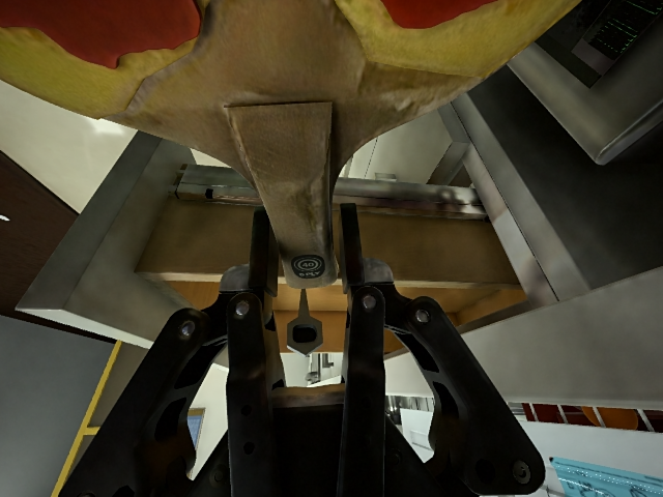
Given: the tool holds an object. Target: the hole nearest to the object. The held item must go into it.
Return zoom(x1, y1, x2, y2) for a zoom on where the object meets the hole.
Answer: zoom(140, 90, 490, 440)
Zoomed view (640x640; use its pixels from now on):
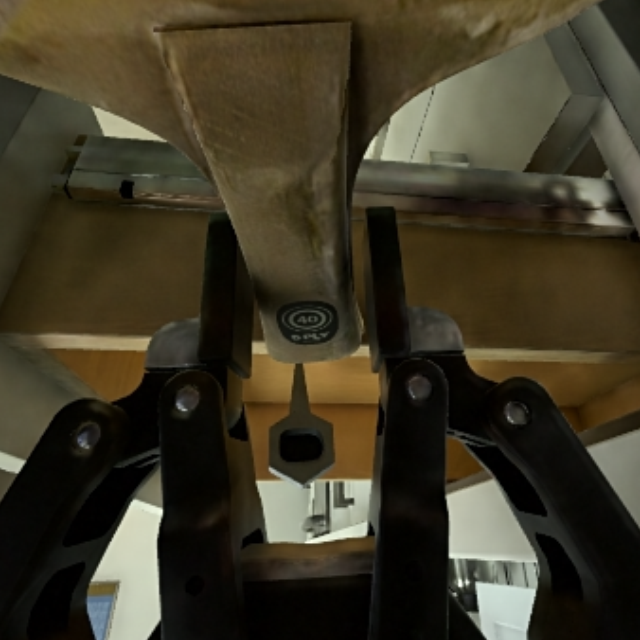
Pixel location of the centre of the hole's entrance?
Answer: (301, 444)
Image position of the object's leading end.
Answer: (315, 331)
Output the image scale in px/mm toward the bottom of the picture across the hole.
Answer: 1.4
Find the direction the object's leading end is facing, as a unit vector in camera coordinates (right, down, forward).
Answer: [-0.01, 0.52, 0.86]
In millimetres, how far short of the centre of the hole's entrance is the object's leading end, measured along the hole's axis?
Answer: Unclear when looking along the axis: roughly 189 to 225 mm. A side view would help.
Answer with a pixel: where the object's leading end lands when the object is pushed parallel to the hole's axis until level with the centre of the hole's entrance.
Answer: (304, 450)
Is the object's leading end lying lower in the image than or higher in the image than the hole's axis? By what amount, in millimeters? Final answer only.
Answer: Lower, 4.3 mm
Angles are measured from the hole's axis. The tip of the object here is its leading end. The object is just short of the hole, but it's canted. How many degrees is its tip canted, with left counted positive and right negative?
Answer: -6°
